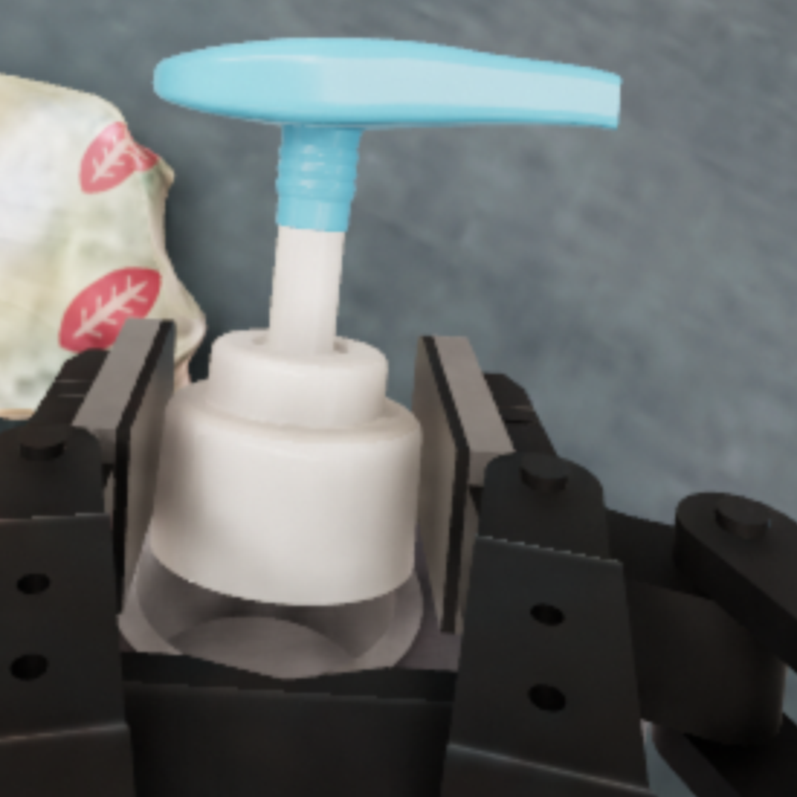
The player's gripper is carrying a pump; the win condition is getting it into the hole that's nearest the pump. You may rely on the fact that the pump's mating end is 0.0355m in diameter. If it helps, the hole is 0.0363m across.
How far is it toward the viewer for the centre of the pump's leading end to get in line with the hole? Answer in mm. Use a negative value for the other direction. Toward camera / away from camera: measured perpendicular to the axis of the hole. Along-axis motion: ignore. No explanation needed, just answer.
-4.2
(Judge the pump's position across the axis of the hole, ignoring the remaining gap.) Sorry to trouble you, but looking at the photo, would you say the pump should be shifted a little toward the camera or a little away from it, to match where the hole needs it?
away
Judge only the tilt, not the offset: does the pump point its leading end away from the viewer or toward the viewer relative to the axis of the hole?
toward
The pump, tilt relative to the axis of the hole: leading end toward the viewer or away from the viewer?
toward
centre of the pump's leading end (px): [281, 546]
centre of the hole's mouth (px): [266, 580]
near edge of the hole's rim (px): [256, 678]
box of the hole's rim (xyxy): [136, 503, 395, 679]
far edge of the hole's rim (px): [274, 504]
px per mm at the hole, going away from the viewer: 4.7
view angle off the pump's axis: 70°
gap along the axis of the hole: 8.4 mm
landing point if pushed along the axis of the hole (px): [276, 602]
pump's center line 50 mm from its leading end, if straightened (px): [314, 192]
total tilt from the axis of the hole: 15°
